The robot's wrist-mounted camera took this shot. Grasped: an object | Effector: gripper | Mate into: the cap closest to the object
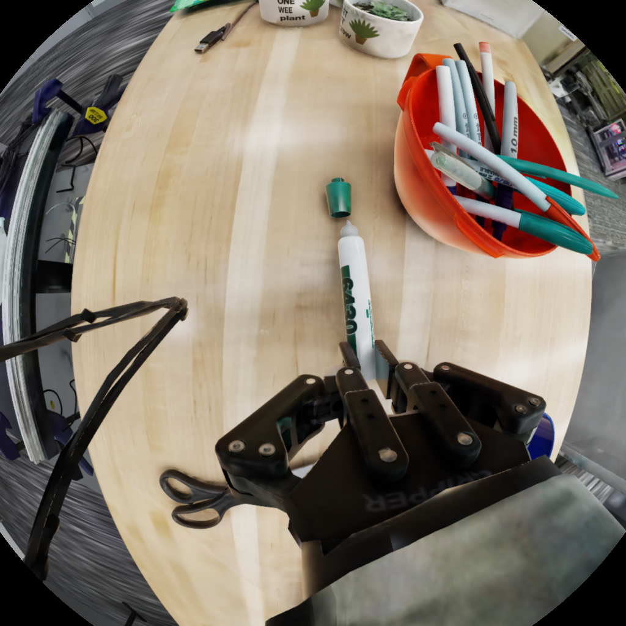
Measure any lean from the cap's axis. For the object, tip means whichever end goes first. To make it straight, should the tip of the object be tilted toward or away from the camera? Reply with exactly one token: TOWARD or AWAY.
TOWARD

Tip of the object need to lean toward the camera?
Yes

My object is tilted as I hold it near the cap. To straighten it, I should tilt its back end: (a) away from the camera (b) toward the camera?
a

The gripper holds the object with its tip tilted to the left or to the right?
The tip is tilted to the left.

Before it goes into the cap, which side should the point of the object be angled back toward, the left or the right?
It should be angled back toward the right.

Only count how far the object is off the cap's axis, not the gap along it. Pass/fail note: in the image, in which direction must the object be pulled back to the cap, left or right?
Left

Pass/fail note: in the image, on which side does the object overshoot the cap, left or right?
Right
